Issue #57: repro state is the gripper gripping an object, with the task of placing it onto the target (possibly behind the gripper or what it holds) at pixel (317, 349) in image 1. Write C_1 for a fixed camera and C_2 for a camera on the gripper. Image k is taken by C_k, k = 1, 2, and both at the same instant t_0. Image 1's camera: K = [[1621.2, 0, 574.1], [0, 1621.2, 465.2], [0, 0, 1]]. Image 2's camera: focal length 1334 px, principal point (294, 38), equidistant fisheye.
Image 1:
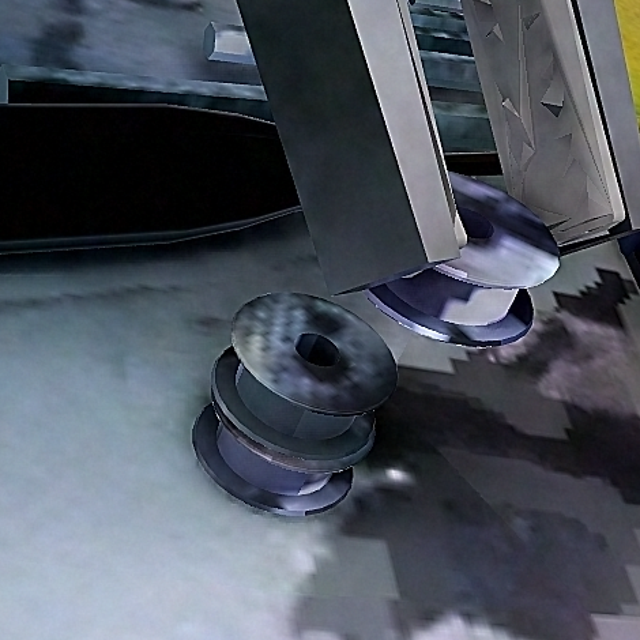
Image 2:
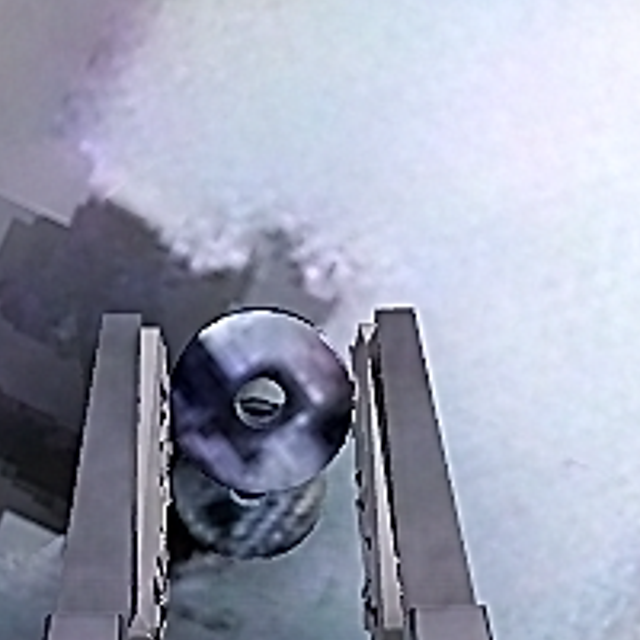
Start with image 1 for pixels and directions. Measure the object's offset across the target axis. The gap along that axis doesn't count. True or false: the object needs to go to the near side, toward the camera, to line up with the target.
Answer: False
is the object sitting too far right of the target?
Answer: yes
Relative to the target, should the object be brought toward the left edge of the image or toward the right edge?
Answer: It should be brought toward the left edge.
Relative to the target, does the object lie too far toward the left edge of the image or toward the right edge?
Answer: It lies too far toward the right edge.
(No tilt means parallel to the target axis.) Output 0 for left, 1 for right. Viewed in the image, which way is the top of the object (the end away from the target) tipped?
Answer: 0
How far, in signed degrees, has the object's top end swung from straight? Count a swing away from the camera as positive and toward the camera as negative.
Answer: +3°
